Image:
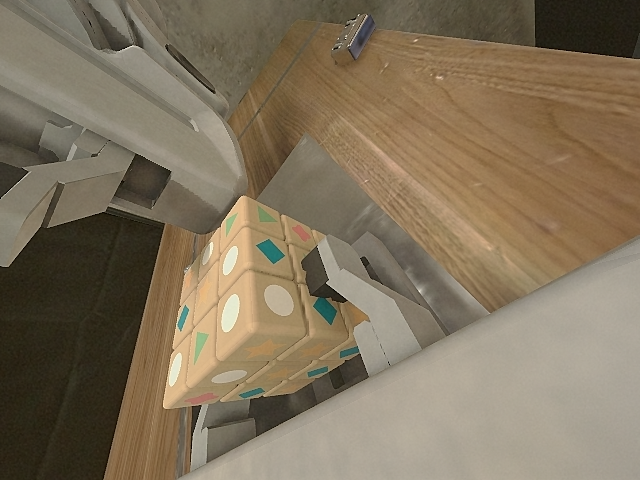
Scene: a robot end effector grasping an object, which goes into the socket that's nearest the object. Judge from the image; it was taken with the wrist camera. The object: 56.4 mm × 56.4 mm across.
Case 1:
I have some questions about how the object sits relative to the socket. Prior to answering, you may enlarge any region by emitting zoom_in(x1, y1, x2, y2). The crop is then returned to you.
zoom_in(120, 140, 450, 470)
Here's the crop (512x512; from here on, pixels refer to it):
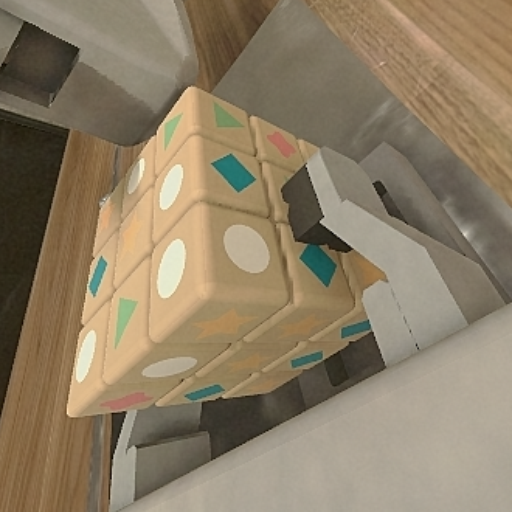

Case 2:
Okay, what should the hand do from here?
Swing the object's tail end 4° towards the camera, pivoting on its leading end. Turn it 3° counterclockwise, as seen from its tail end. Shift the object 2.8 mm away from the camera. Then push it straight in.

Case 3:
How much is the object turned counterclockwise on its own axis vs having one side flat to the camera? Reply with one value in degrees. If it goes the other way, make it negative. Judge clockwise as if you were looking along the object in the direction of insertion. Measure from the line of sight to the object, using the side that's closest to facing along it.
36

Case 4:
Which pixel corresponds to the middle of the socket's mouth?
(357, 276)

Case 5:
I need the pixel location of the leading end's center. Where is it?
(305, 266)

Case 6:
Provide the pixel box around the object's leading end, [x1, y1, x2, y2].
[244, 154, 407, 393]

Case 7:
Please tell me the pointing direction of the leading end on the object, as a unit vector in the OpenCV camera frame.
[0.71, 0.33, 0.63]

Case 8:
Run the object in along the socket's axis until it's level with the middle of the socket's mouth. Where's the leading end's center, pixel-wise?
(363, 278)

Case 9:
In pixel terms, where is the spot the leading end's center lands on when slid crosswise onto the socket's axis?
(299, 263)
